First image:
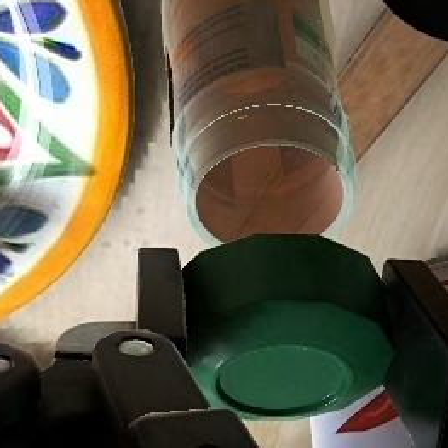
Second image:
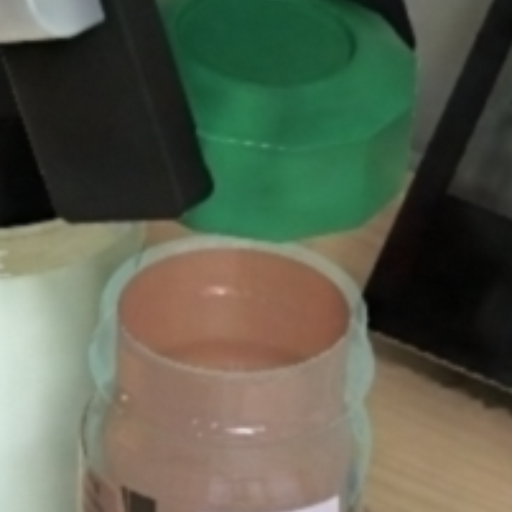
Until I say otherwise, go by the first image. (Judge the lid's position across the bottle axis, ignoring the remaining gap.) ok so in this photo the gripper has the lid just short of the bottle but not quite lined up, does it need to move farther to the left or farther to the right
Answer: farther to the right
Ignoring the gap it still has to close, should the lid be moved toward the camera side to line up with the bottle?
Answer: Yes
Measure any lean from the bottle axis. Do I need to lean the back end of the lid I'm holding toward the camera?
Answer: Yes.
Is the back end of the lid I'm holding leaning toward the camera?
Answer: No.
